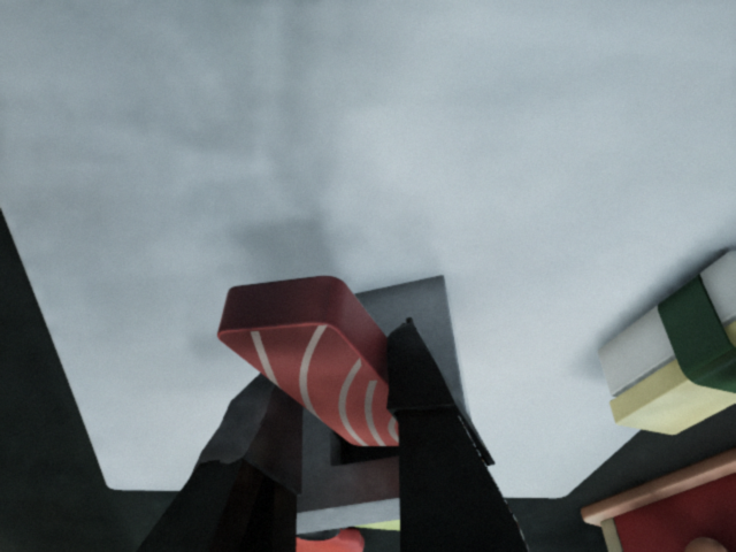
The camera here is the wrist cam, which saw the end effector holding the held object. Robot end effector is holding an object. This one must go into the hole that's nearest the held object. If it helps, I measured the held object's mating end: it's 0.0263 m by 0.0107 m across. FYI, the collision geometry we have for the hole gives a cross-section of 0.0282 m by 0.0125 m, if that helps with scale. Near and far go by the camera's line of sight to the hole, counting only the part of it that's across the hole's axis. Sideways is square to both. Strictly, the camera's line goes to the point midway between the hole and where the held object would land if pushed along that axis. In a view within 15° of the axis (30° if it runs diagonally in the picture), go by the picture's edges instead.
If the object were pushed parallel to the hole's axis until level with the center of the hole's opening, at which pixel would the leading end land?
(401, 434)
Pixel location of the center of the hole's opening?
(375, 439)
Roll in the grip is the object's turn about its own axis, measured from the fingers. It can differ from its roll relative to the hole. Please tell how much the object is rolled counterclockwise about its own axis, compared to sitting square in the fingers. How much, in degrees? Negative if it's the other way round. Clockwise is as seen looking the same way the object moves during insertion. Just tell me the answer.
-10
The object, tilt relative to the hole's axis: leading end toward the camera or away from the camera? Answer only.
away
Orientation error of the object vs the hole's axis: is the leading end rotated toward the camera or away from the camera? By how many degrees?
away, 3°
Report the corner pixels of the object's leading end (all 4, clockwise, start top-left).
(359, 411), (440, 408), (439, 446), (355, 447)
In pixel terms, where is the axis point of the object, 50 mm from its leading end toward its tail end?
(326, 356)
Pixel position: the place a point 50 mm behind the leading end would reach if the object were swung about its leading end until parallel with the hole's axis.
(346, 333)
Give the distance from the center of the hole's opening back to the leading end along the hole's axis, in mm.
5 mm
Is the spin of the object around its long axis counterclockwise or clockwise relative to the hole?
clockwise
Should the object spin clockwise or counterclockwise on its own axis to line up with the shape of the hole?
counterclockwise
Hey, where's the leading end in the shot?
(397, 428)
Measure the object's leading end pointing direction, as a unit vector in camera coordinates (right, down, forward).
[0.36, 0.51, 0.78]
